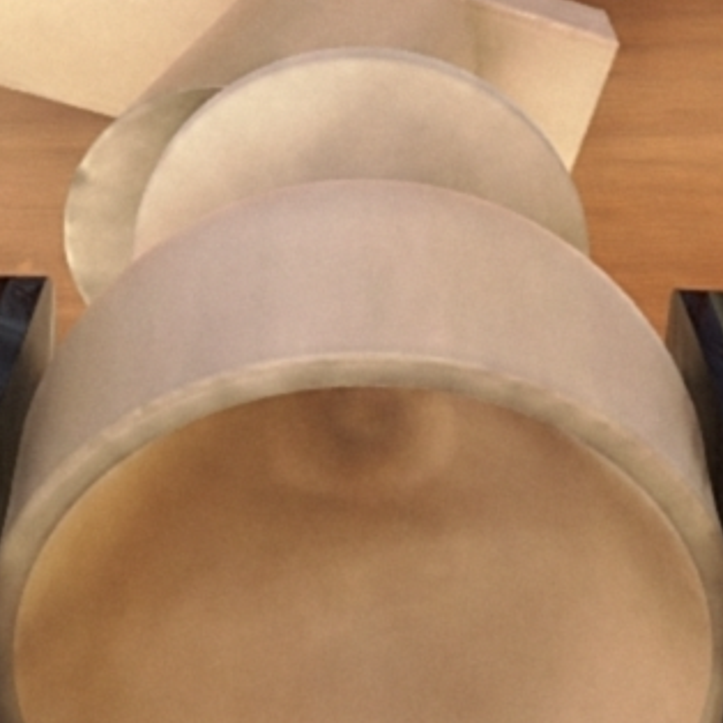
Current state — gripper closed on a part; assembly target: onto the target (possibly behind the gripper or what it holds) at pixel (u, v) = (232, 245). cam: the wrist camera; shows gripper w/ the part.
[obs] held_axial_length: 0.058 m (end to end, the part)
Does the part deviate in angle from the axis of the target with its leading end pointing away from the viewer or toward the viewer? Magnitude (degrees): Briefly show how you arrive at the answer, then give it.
Leading end at [362, 253]
50 mm back along its center line: [367, 605]
If it were straight, that would be at [352, 593]
The difference has a component of 10.9 px away from the viewer
At about 12.44 px/mm, that's 10.9 / 12.44 = 0.9 mm
Its tail end leans asin(0.9 / 50) = 1° that way, so its leading end points toward the viewer
Answer: Toward, 1°

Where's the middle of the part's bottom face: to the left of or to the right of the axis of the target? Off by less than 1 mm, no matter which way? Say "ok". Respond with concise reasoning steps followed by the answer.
Leading end at [362, 253], target at [232, 245]
Gap along the axis ≈ 1.7 mm
Pushed straight on, it lands at [362, 245]
Its miss has a component of 129.7 px to the right
Scale that way ≈ 10.69 px/mm
Offset = 129.7 / 10.69 = 12.1 mm
Answer: Right

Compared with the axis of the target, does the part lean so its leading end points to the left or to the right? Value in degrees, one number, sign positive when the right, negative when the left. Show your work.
Leading end at [362, 253]
50 mm back along its center line: [367, 605]
If it were straight, that would be at [352, 593]
The difference has a component of 16.7 px to the right
At about 15.53 px/mm, that's 16.7 / 15.53 = 1.1 mm
Its tail end leans asin(1.1 / 50) = 1° that way, so its leading end points to the left
Answer: -1

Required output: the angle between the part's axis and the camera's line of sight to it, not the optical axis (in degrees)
27°

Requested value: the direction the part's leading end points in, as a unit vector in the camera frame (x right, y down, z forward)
[-0.04, -0.48, 0.88]

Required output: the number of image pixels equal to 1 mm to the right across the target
10.7
